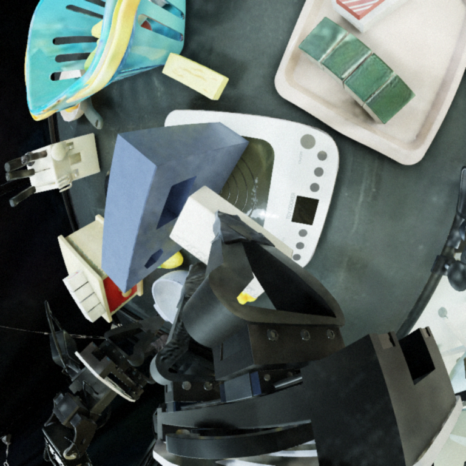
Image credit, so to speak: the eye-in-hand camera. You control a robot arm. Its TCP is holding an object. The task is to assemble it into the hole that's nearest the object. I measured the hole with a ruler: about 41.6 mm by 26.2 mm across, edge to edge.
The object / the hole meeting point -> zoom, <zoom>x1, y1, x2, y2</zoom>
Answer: <zoom>90, 130, 230, 270</zoom>
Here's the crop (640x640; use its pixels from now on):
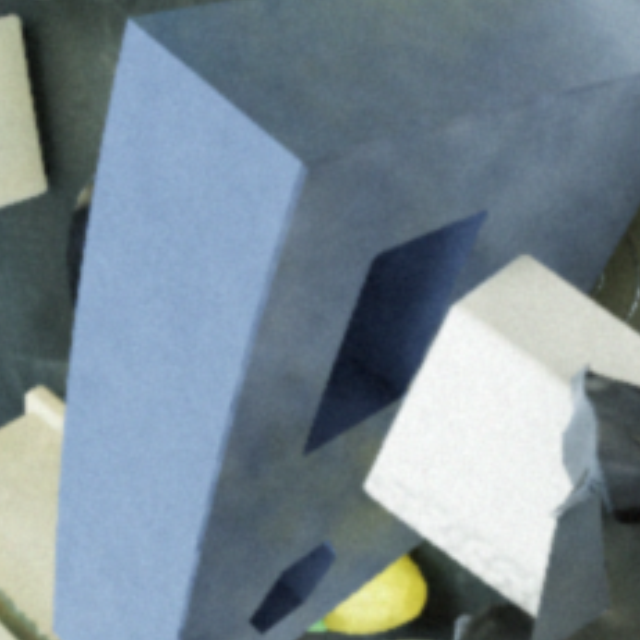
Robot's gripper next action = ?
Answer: Swing the object's tail end 4.4° toward the bottom of the picture and 6.9° to the near side, pivoting on its leading end. Turn it 2.2° counterclockwise, as seen from its tail end. Shift the object 10 mm to the far side. Then push it straight in.
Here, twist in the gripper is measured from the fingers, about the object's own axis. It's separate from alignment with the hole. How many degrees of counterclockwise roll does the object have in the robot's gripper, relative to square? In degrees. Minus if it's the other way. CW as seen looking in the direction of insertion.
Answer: +1.3
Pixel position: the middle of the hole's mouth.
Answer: (391,335)
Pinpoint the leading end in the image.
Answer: (439,371)
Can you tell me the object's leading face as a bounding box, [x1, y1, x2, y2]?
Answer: [359, 249, 525, 491]
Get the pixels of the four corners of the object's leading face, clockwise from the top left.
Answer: (450,303), (525,249), (430,424), (359,491)
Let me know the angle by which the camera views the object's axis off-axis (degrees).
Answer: 78.6°
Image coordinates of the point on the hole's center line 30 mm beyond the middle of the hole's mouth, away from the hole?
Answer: (534,459)
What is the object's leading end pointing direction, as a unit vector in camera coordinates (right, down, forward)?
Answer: [-0.81, -0.59, -0.02]
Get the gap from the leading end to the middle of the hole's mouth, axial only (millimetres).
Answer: 13 mm
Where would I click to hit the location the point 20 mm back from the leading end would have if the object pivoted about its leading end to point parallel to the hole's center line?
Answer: (544,462)
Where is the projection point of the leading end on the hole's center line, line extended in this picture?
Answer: (452,388)
